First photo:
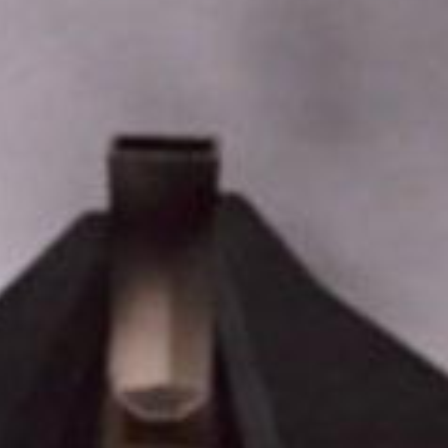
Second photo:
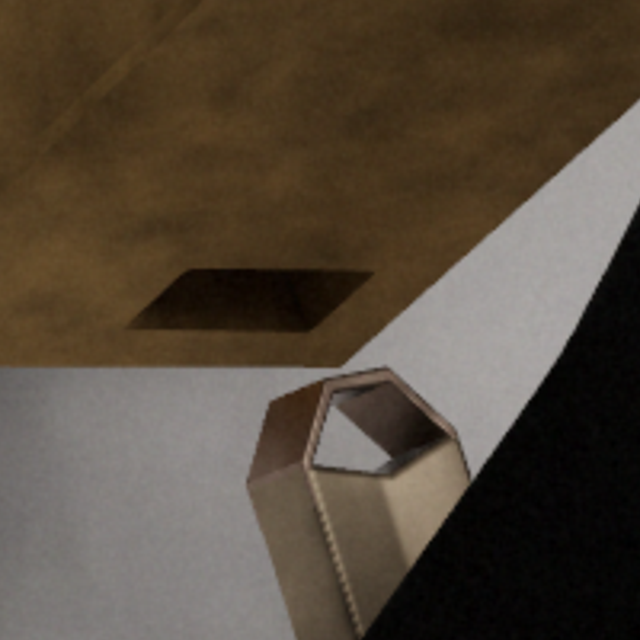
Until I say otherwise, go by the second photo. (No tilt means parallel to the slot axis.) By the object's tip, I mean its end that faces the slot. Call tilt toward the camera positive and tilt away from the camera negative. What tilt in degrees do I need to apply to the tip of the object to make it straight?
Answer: -16.5°
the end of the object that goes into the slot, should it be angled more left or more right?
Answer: left
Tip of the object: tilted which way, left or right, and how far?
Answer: 5.3° to the right
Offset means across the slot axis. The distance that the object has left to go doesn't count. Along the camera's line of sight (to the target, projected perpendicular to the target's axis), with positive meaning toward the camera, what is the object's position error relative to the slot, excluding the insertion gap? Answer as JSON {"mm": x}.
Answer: {"mm": -2}
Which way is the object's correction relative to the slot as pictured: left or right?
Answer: Left
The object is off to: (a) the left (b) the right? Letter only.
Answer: b
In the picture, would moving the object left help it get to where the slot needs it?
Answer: Yes
